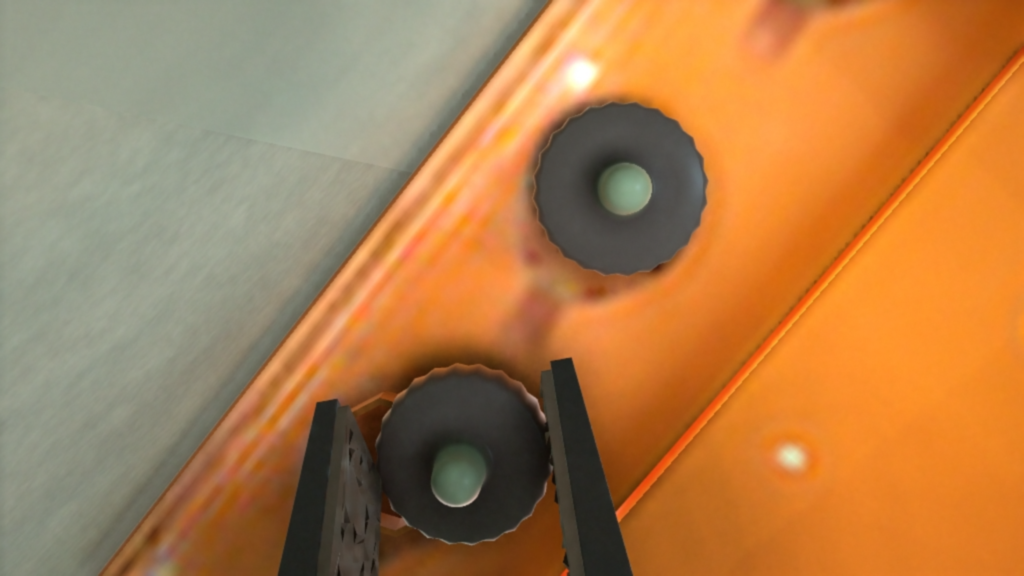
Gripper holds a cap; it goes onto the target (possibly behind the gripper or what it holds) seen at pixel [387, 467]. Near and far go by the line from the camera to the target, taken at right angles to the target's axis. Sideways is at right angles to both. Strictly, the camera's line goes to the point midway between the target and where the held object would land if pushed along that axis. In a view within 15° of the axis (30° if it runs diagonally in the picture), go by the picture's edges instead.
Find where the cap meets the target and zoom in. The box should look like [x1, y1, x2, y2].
[170, 66, 680, 576]
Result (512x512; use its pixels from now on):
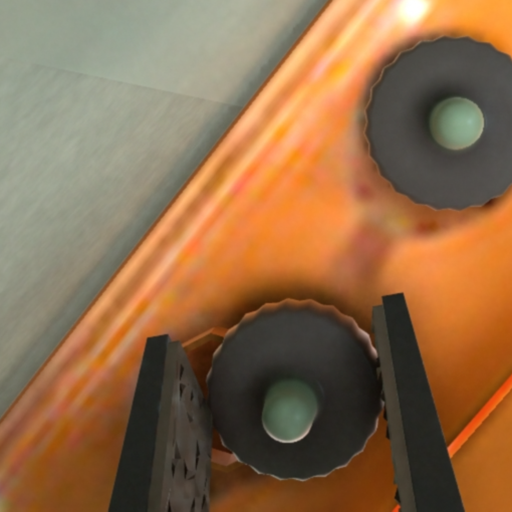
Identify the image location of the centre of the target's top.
(218, 403)
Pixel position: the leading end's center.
(297, 382)
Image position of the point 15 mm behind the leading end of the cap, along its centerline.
(290, 405)
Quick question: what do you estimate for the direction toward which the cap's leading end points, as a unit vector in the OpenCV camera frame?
[0.03, -0.10, 0.99]
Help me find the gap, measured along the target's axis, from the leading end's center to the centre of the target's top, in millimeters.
3
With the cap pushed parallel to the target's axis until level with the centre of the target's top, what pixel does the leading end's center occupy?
(299, 378)
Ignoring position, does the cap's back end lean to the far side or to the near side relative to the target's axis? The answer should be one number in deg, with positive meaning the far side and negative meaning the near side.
-1
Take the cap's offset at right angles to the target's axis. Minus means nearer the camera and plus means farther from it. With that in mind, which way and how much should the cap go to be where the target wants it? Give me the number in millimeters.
+13 mm
